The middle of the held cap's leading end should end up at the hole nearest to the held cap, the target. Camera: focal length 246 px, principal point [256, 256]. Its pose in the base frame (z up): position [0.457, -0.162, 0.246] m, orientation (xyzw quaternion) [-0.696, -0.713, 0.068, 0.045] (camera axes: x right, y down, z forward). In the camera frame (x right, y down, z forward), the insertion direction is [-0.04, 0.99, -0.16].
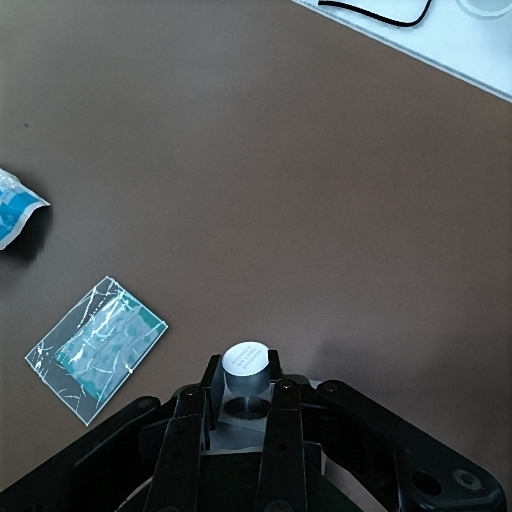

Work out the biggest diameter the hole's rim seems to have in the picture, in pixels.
50
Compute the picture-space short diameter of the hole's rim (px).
22
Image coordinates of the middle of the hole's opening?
[248, 407]
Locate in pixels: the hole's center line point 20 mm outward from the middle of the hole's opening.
[250, 373]
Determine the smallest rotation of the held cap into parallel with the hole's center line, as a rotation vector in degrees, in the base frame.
[0, -26, -9]
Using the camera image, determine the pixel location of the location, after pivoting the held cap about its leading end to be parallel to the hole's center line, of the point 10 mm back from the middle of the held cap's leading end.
[250, 360]
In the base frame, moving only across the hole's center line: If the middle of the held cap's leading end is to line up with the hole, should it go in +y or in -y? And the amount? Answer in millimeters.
0.2 mm +y
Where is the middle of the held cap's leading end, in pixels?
[249, 377]
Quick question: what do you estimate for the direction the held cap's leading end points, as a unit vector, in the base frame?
[0.89, 0.13, -0.44]
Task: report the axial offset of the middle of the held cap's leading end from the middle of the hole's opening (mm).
17.6
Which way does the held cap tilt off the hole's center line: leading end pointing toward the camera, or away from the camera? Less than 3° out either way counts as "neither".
Away
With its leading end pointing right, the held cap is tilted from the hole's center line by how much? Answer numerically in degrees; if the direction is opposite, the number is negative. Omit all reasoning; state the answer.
9
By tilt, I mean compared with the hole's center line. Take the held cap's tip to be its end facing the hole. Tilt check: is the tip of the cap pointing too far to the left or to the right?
right
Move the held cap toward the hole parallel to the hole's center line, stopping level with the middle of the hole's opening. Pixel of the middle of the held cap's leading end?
[248, 407]
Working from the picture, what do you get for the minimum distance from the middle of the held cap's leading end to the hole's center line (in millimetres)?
0.2
